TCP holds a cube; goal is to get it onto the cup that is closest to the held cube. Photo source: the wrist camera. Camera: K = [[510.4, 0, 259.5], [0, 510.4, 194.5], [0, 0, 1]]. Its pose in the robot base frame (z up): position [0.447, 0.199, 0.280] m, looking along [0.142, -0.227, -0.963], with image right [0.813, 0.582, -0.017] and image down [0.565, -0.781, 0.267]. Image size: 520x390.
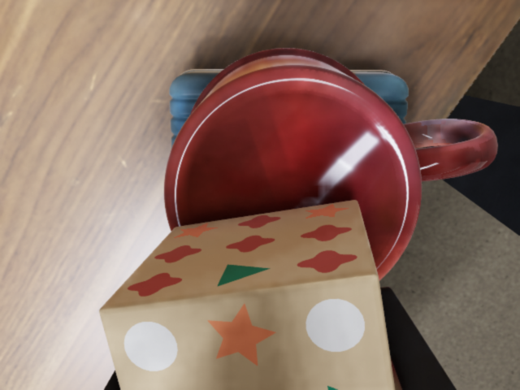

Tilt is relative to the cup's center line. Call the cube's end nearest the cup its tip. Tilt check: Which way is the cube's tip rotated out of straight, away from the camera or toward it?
The tip is rotated 2° away from the camera.

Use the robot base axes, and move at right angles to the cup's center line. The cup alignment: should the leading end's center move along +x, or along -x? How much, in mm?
-x, 14.4 mm

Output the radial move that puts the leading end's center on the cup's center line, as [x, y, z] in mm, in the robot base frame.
[-14.4, 26.7, 0.0]

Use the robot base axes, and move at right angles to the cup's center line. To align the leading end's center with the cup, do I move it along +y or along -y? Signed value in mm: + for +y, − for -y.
26.7

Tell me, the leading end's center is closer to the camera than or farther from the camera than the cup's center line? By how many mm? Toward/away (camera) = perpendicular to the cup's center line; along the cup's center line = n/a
farther, 29.6 mm

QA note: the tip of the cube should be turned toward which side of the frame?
Left

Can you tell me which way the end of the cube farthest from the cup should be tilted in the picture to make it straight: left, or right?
Right

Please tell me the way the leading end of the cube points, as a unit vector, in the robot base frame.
[0.10, 0.04, -0.99]

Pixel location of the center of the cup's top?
(292, 199)

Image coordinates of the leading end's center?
(279, 298)

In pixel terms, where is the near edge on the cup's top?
(281, 66)

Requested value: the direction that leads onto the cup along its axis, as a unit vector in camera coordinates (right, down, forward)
[0.02, -0.27, 0.96]

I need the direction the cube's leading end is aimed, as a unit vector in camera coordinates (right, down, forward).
[0.12, -0.24, 0.96]

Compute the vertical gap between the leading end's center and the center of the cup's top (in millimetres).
7.4 mm

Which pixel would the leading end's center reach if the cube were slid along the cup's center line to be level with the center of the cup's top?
(279, 287)
